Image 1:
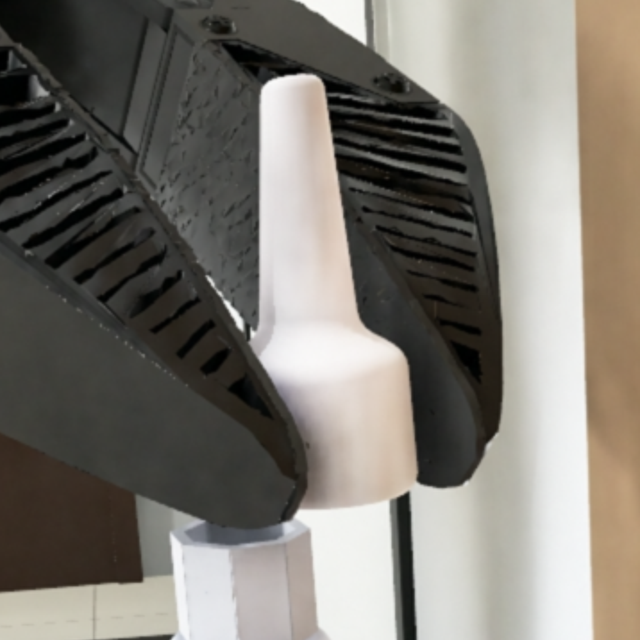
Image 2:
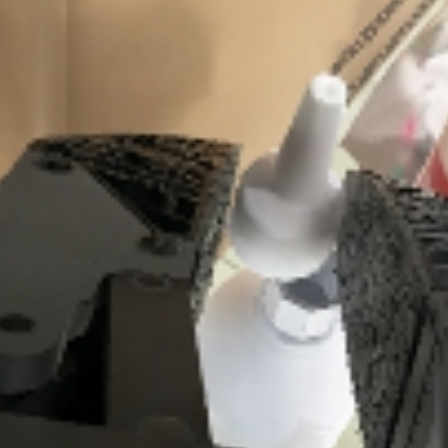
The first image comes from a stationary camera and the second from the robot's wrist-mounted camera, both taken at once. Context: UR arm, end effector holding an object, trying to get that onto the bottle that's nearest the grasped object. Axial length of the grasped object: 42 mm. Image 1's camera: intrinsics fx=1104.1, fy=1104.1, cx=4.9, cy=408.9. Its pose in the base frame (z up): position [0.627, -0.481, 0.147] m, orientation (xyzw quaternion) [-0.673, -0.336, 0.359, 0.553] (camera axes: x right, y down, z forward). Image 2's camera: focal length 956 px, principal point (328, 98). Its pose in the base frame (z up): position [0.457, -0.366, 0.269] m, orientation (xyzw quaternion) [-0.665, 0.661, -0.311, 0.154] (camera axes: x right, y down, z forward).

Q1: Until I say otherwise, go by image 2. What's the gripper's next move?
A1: Shift the object 8.1 mm right and 3.2 mm towards the camera. Then push it straight on.
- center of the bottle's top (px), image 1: (238, 530)
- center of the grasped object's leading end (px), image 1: (319, 490)
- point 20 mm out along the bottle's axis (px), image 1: (222, 345)
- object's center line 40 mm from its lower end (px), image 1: (292, 101)
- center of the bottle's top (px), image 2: (312, 275)
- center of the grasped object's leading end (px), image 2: (279, 234)
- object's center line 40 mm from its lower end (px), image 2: (325, 96)
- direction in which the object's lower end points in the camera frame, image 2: [-0.21, 0.62, 0.75]
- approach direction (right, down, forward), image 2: [-0.21, 0.62, 0.76]
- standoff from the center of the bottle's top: 3.8 mm
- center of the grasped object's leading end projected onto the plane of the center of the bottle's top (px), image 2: (276, 245)
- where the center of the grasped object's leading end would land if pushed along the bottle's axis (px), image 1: (322, 525)

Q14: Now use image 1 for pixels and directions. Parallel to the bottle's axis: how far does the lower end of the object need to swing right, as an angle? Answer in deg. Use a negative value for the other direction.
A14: 0
